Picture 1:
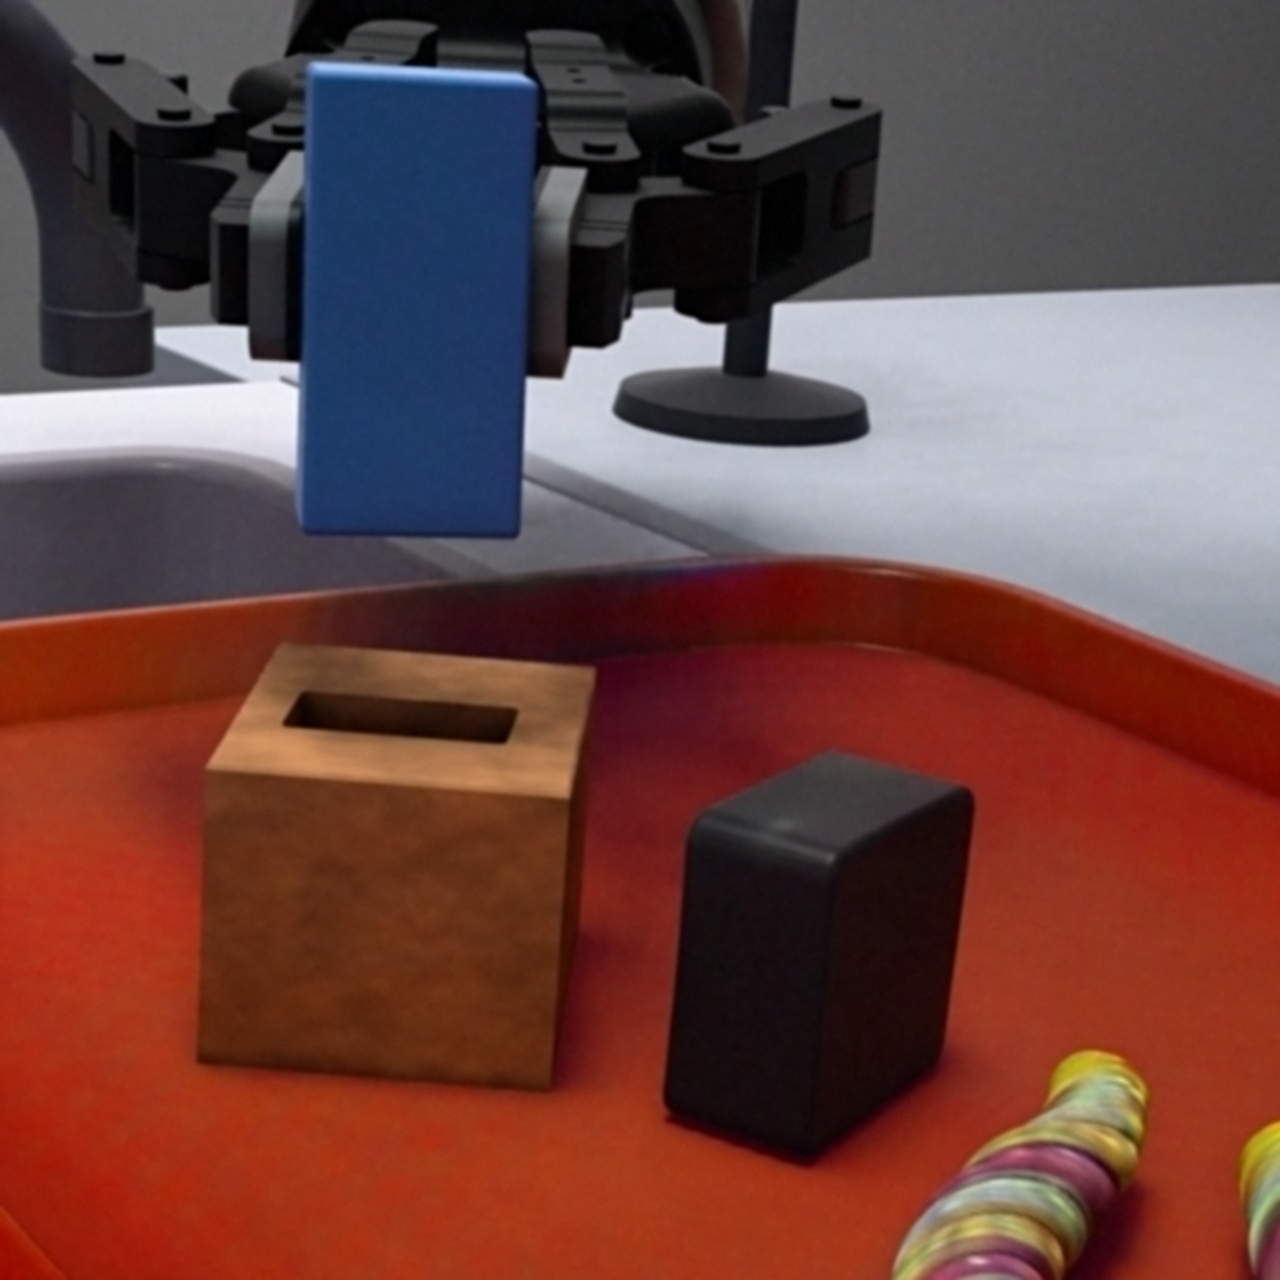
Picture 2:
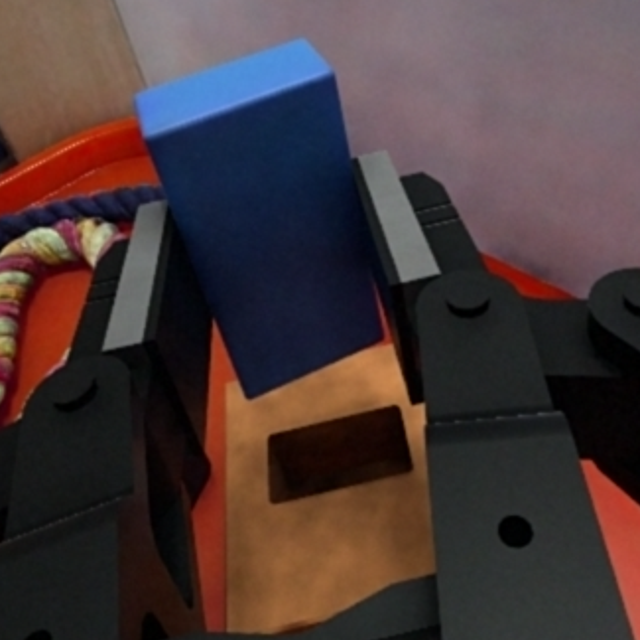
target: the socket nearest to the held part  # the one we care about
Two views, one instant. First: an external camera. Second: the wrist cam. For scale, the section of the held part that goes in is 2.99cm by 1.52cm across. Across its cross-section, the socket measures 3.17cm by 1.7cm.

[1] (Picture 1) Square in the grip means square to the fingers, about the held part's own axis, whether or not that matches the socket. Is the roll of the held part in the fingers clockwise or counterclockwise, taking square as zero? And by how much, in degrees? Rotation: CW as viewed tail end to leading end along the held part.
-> Counterclockwise, 13.4°

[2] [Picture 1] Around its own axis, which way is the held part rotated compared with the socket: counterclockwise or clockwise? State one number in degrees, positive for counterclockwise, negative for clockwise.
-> 13.8

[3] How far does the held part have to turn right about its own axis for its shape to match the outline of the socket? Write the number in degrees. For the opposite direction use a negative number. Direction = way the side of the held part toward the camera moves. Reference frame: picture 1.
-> -13.8

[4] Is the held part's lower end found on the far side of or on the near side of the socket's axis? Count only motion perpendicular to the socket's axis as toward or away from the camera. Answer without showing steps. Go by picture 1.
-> Near side
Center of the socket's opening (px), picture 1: [402, 717]
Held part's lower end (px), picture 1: [407, 525]
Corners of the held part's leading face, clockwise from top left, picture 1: [293, 510], [506, 513], [523, 541], [302, 537]
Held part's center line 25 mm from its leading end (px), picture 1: [415, 344]
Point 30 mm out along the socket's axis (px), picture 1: [412, 510]
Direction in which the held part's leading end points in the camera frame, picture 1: [-0.07, 0.96, 0.28]
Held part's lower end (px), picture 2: [307, 345]
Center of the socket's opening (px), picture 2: [337, 452]
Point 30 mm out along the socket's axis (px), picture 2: [309, 365]
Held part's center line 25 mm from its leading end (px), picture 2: [279, 255]
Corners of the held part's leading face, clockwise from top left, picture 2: [229, 349], [359, 294], [388, 341], [248, 404]
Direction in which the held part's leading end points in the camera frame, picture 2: [0.17, 0.80, 0.57]
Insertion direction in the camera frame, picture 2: [0.18, 0.80, 0.58]
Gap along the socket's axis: 29.2 mm
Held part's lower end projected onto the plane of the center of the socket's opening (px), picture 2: [334, 430]
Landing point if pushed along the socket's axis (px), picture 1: [397, 729]
